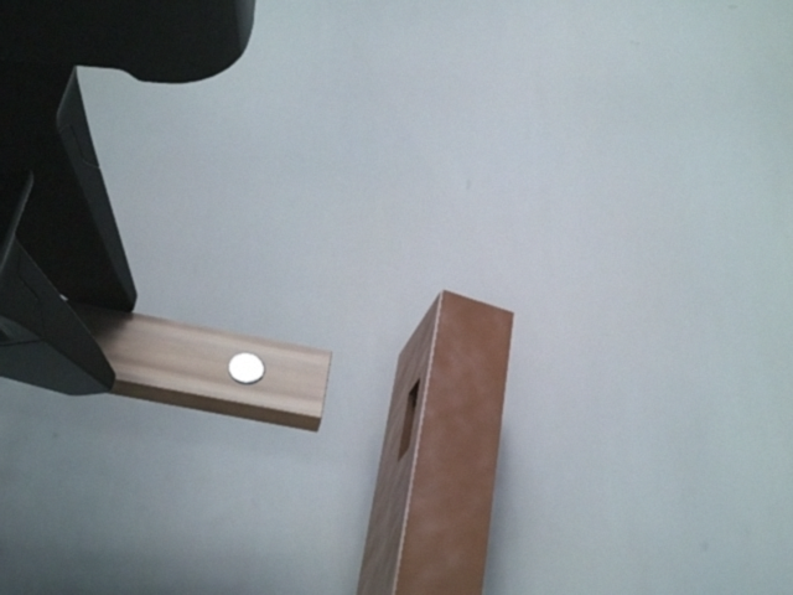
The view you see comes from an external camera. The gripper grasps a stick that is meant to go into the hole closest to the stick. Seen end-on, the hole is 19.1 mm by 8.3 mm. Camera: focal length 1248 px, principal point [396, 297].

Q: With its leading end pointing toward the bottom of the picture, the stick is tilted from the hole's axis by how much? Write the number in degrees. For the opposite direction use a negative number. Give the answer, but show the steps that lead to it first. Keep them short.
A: Leading end at [325, 391]
30 mm back along its center line: [191, 366]
If it were straight, that would be at [195, 351]
The difference has a component of 15.7 px toward the bottom of the picture
At about 4.58 px/mm, that's 15.7 / 4.58 = 3.4 mm
Its tail end leans asin(3.4 / 30) = 7° that way, so its leading end points toward the top of the picture
Answer: -7

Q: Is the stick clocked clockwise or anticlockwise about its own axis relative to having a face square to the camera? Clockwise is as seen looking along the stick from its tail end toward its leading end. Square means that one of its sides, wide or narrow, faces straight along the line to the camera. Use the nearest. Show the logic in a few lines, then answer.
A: Across its leading end, its midline runs from [319, 425] to [330, 357]
Square to the camera, that would run from [317, 430] to [332, 352]
So it's rolled about 30° anticlockwise
Answer: Anticlockwise

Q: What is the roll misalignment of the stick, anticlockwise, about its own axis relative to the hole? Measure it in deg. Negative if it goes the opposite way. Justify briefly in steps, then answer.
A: Across its leading end, its midline runs from [319, 425] to [330, 357]
Matched to the hole, that would run from [319, 425] to [330, 358]
So it's rolled about 1° clockwise
Answer: -1

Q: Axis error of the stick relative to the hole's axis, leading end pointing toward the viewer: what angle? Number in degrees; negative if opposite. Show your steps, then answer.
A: If it were straight, the stick would be seen about 82° from end-on
It's seen about 87° from end-on
Its tail end leans 87 - 82 = 5° away from the viewer, so its leading end points toward the viewer
Answer: 5
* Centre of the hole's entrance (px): [408, 419]
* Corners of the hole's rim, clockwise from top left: [420, 376], [408, 448], [396, 464], [408, 393]
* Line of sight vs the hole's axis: 78°
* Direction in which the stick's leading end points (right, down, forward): [0.98, 0.19, 0.09]
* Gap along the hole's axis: 20.5 mm
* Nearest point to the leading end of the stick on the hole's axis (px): [323, 393]
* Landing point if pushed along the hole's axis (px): [411, 417]
